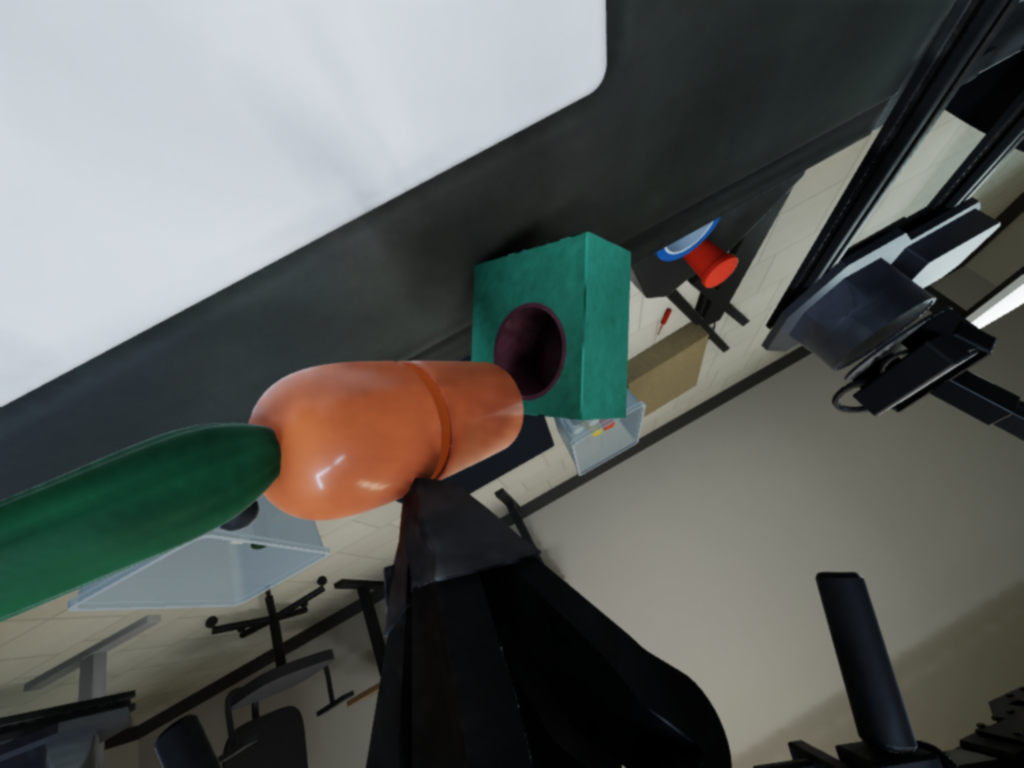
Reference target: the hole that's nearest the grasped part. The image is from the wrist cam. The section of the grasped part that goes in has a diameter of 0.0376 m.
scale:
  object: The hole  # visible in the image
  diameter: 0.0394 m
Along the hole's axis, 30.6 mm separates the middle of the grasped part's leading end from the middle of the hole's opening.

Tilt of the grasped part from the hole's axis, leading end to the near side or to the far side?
Far side
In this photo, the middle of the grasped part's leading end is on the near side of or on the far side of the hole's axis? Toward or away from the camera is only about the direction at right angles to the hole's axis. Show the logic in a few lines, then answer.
Leading end at (485, 407), hole at (526, 351)
Gap along the axis ≈ 30.6 mm
Pushed straight in, it lands at (540, 406)
Its miss has a component of 16.6 px to the near side
Scale that way ≈ 1.71 px/mm
Offset = 16.6 / 1.71 = 9.7 mm
Answer: Near side
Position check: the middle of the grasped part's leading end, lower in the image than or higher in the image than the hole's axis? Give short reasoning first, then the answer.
Leading end at (485, 407), hole at (526, 351)
Gap along the axis ≈ 30.6 mm
Pushed straight in, it lands at (540, 406)
Its miss has a component of 53.8 px toward the bottom of the picture
Scale that way ≈ 2.33 px/mm
Offset = 53.8 / 2.33 = 23.1 mm
Answer: Lower
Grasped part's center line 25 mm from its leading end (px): (436, 418)
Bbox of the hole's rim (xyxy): [496, 307, 562, 395]
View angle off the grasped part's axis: 40°
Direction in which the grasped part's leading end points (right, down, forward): [0.58, -0.09, 0.81]
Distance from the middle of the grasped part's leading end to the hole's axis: 25.1 mm
